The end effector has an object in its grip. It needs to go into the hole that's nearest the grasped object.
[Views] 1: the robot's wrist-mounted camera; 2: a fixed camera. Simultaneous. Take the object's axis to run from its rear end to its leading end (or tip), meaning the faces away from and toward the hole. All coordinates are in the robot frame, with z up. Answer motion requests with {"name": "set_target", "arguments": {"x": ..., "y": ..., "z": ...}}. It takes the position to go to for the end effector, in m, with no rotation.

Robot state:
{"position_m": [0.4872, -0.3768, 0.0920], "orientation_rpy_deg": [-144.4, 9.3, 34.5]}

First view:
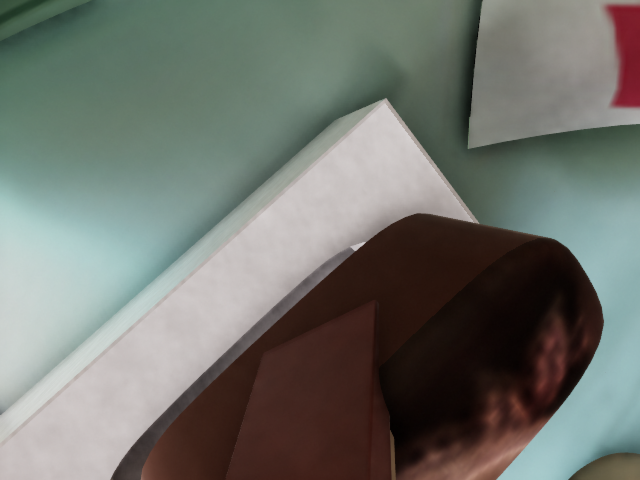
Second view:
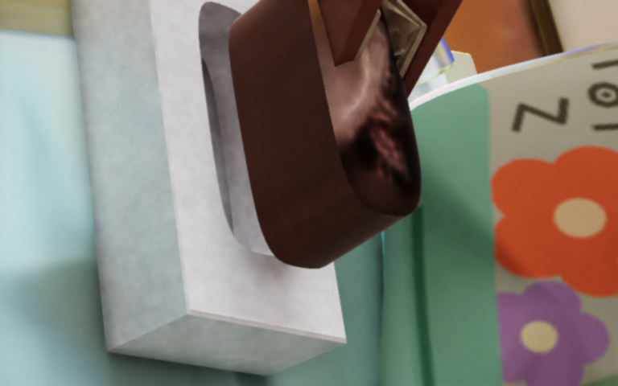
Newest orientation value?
[-144.4, 9.3, 34.5]
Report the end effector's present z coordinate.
0.0920 m
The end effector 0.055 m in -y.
{"name": "set_target", "arguments": {"x": 0.4872, "y": -0.4318, "z": 0.0920}}
